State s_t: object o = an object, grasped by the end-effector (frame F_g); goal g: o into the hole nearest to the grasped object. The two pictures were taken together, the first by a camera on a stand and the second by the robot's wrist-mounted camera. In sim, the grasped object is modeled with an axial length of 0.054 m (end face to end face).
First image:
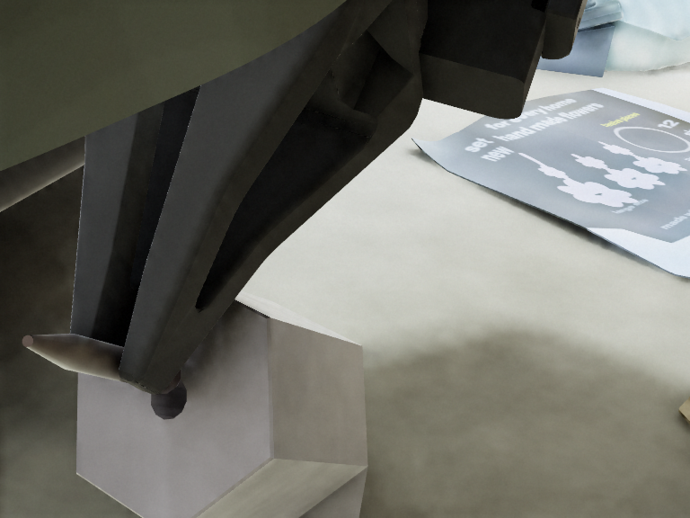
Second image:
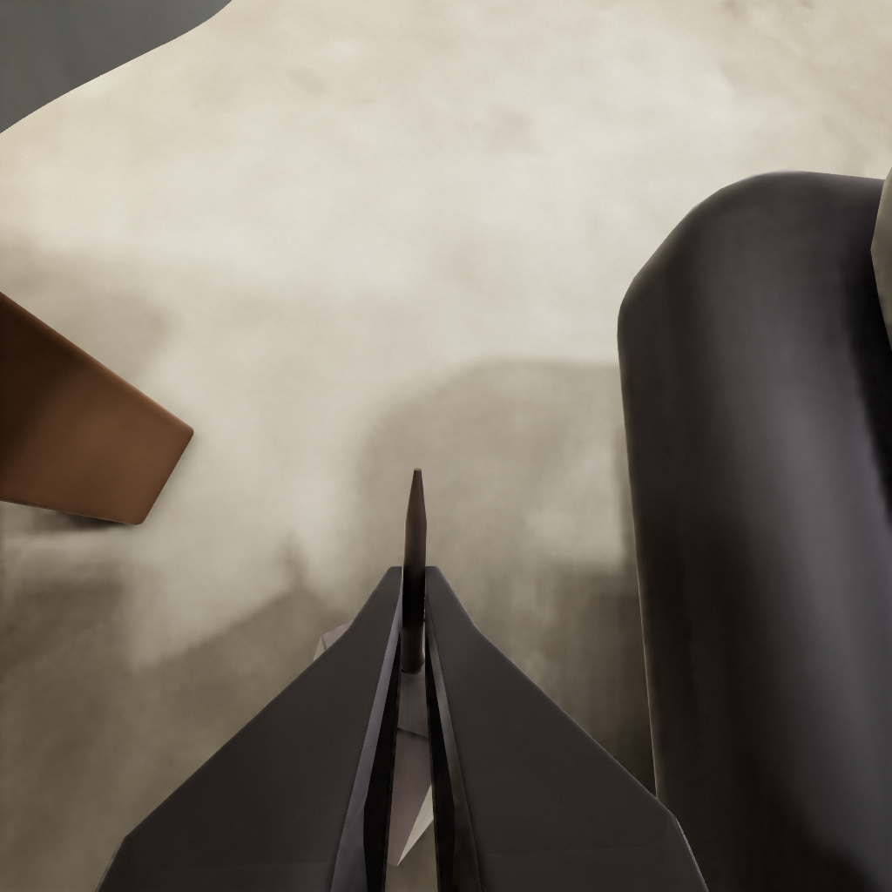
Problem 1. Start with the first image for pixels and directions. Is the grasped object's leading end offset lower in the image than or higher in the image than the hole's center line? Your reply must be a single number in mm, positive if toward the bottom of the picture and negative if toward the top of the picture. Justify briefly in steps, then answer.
Leading end at [165, 375], hole at [168, 397]
Gap along the axis ≈ 3.3 mm
Pushed straight in, it lands at [175, 377]
Its miss has a component of 21.5 px toward the top of the picture
Scale that way ≈ 5.57 px/mm
Offset = 21.5 / 5.57 = 3.9 mm
Answer: -3.9
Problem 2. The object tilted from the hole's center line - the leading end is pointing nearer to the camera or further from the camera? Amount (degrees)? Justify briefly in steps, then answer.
If it were straight, the object would be seen about 36° from end-on
It's seen about 20° from end-on
Its rear end leans 36 - 20 = 16° nearer to the camera, so its leading end points further from the camera
Answer: 16 degrees further
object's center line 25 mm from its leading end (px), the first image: [112, 361]
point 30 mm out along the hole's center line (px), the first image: [58, 380]
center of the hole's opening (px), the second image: [408, 663]
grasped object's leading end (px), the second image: [411, 663]
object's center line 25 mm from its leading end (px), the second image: [414, 581]
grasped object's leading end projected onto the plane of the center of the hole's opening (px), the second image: [407, 673]
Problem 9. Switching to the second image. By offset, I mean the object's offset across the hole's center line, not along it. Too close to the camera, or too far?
Too close.
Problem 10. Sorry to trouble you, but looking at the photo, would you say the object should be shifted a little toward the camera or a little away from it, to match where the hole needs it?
away
